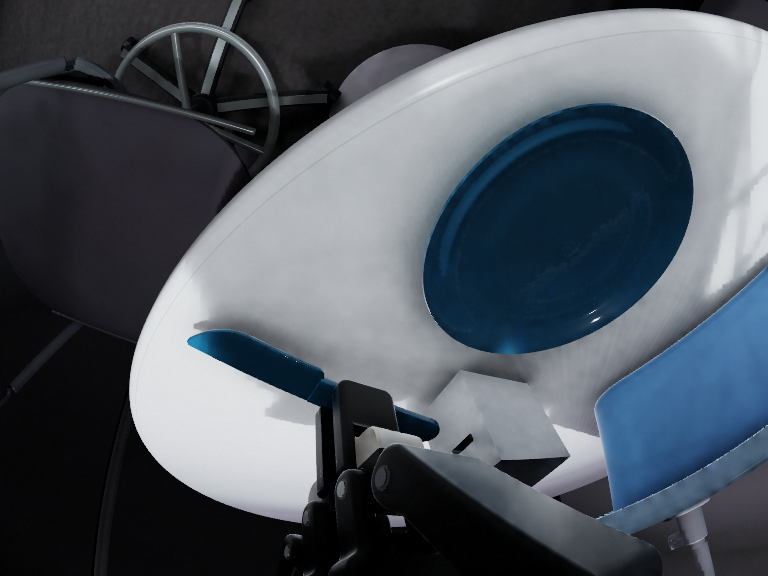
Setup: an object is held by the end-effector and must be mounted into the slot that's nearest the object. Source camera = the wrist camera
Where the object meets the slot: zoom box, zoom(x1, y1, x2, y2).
zoom(360, 360, 490, 490)
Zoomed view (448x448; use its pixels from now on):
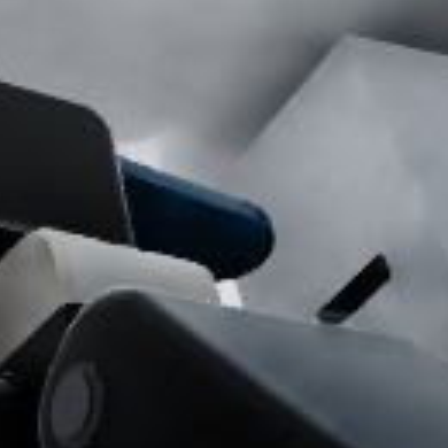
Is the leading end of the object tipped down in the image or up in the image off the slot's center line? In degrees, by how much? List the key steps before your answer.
Leading end at [262, 256]
10 mm back along its center line: [196, 234]
If it were straight, that would be at [195, 249]
The difference has a component of 16.0 px up in the image
At about 8.33 px/mm, that's 16.0 / 8.33 = 1.9 mm
Its tail end leans asin(1.9 / 10) = 11° that way, so its leading end points down in the image
Answer: down, 11°
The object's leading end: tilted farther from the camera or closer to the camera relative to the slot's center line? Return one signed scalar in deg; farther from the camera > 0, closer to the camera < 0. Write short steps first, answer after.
Leading end at [262, 256]
10 mm back along its center line: [196, 234]
If it were straight, that would be at [195, 249]
The difference has a component of 2.2 px farther from the camera
At about 4.82 px/mm, that's 2.2 / 4.82 = 0.5 mm
Its tail end leans asin(0.5 / 10) = 3° that way, so its leading end points closer to the camera
Answer: -3
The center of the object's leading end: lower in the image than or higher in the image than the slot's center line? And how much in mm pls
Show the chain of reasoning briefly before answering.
Leading end at [262, 256], slot at [353, 295]
Gap along the axis ≈ 9.8 mm
Pushed straight in, it lands at [324, 261]
Its miss has a component of 33.0 px up in the image
Scale that way ≈ 7.88 px/mm
Offset = 33.0 / 7.88 = 4.2 mm
Answer: higher, 4.2 mm
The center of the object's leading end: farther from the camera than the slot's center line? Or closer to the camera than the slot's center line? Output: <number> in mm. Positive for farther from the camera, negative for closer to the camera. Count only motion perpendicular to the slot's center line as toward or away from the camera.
+6.1
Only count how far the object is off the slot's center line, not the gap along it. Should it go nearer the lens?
Yes
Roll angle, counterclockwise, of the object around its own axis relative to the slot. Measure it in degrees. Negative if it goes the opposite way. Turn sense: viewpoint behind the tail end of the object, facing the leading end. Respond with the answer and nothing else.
+2
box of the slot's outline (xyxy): [315, 250, 393, 338]
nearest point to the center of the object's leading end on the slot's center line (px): [290, 292]
